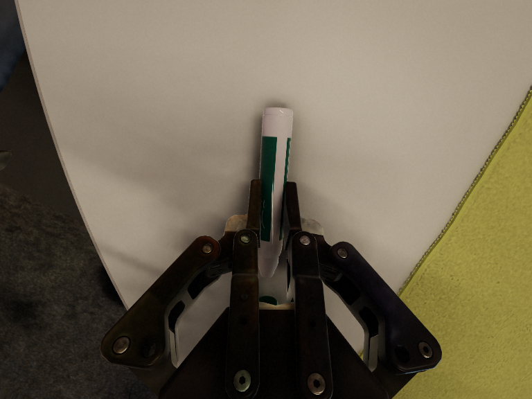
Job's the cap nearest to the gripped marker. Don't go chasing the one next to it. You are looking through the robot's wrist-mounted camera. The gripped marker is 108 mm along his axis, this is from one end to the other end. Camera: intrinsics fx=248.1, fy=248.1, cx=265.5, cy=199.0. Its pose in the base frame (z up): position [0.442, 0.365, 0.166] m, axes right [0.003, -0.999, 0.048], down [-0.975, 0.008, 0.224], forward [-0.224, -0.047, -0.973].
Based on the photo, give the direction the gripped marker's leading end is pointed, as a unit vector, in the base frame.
[-1.00, 0.06, -0.02]
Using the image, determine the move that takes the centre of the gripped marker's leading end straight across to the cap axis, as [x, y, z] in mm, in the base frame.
[0.0, 0.0, -1.6]
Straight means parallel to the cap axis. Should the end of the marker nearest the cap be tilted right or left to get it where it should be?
right
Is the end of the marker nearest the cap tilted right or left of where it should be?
left
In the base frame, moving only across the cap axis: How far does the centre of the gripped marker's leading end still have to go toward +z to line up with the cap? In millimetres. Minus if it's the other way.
-1.6
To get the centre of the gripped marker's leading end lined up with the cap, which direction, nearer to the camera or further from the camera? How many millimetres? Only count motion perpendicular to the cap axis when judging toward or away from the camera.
Further, 1.6 mm
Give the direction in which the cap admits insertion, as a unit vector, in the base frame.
[-1.00, 0.00, 0.00]
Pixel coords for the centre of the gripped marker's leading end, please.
[266, 275]
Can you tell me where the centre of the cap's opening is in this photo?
[266, 302]
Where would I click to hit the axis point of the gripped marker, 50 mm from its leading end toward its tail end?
[271, 205]
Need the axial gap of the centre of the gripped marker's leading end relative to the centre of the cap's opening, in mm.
22.5 mm
